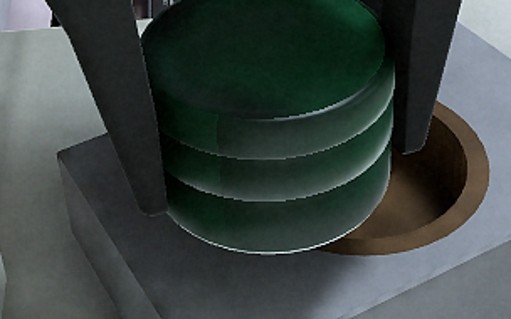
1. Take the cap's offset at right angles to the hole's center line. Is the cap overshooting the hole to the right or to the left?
left
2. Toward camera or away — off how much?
18.1 mm toward the camera.
